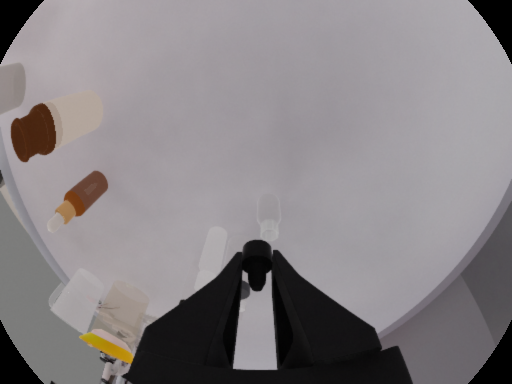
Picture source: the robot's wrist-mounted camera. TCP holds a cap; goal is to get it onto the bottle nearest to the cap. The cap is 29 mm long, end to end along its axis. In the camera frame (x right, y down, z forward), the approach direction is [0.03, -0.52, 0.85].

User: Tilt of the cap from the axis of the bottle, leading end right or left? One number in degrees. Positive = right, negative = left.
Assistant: -1
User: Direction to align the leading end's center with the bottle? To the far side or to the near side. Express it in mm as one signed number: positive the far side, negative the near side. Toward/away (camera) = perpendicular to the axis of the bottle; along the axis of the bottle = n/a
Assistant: +7.7
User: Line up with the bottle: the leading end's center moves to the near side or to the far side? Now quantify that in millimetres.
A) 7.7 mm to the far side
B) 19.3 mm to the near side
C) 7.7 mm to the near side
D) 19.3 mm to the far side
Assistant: A
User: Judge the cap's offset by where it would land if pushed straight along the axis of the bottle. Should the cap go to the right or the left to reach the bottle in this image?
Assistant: The right
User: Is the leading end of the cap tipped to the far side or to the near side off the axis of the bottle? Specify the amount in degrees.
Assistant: 3 deg to the far side
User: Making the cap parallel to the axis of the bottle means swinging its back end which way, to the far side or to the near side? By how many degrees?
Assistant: 3 deg to the far side
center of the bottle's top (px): [269, 235]
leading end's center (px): [257, 250]
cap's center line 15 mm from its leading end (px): [256, 268]
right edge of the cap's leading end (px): [271, 249]
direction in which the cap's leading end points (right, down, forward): [0.02, -0.48, 0.88]
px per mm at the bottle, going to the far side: 1.0
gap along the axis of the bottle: 21.6 mm
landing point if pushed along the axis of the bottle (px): [257, 227]
